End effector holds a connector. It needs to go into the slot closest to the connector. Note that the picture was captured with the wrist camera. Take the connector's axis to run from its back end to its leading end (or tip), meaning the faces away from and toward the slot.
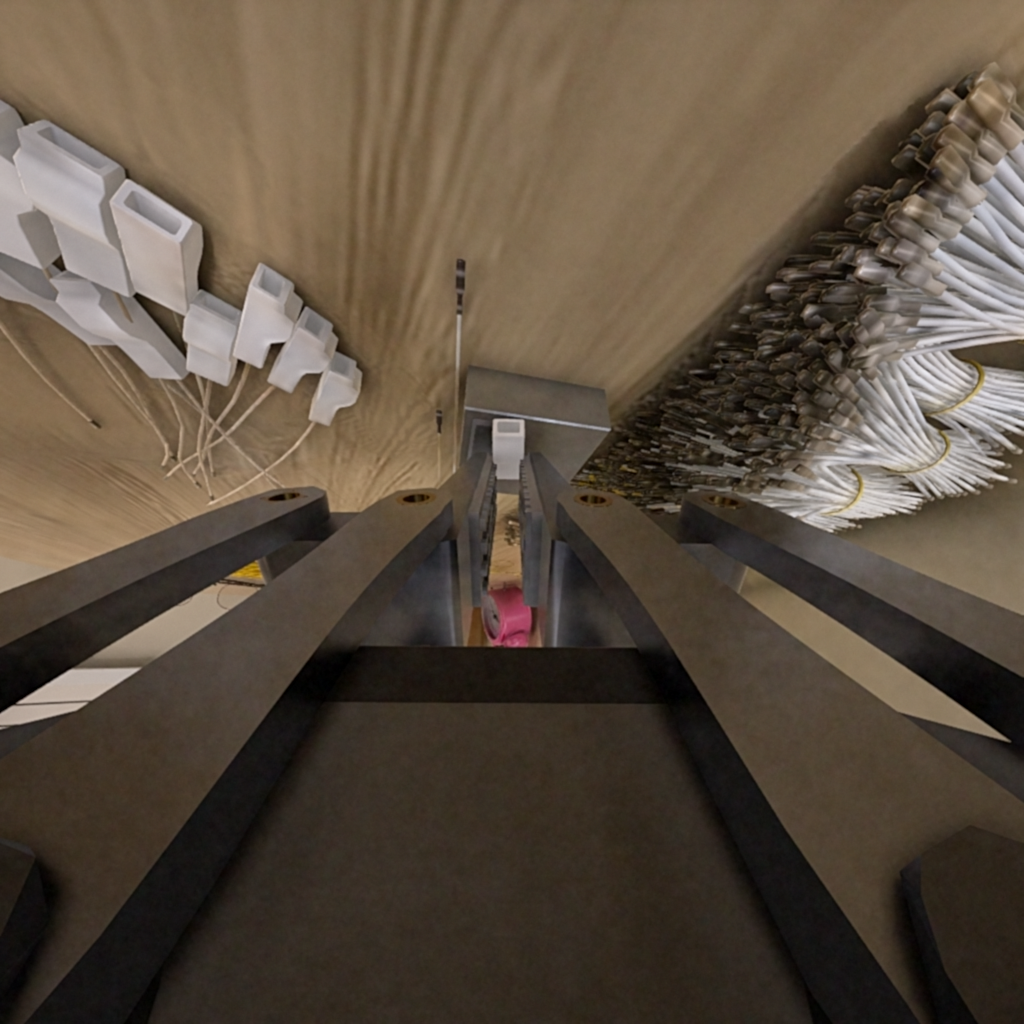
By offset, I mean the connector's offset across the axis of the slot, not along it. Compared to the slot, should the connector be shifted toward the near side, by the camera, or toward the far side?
Toward the far side, 10.5 mm.
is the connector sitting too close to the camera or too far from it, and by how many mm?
too close to the camera, 10.5 mm
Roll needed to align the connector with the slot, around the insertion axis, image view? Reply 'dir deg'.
cw 11.1
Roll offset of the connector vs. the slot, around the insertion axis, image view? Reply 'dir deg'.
ccw 11.1
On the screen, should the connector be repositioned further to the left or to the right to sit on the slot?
It should be repositioned further to the left.
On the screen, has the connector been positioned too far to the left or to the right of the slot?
It has been positioned too far to the right.
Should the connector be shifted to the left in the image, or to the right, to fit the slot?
It should be shifted to the left.
